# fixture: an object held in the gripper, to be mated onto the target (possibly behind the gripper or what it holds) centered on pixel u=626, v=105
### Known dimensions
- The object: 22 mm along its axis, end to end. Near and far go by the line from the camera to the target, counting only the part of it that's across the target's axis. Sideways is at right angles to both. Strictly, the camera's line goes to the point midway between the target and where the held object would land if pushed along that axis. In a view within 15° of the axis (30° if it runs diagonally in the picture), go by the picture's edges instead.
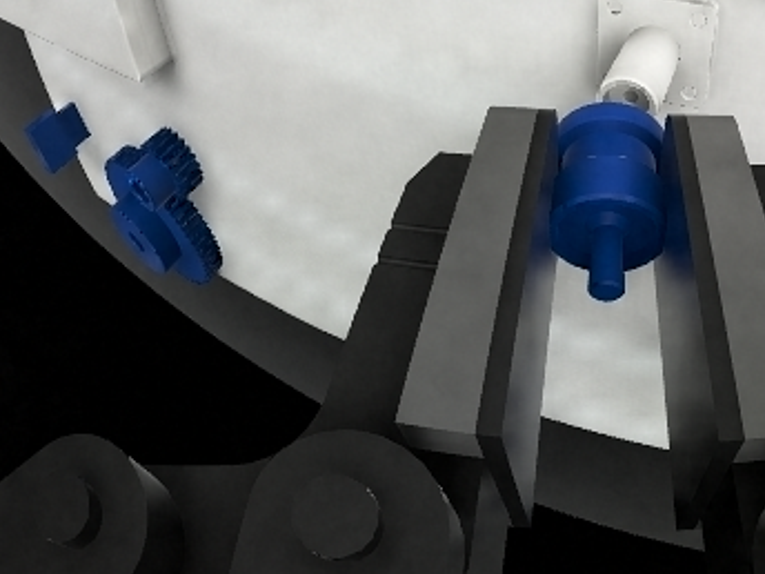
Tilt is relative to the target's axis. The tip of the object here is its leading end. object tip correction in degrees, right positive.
16
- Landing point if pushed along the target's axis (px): [622, 118]
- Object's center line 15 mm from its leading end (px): [607, 241]
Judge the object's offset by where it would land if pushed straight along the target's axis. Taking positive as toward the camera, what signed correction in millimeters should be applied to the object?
+2.1 mm
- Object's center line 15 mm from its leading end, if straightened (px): [568, 231]
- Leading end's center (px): [609, 145]
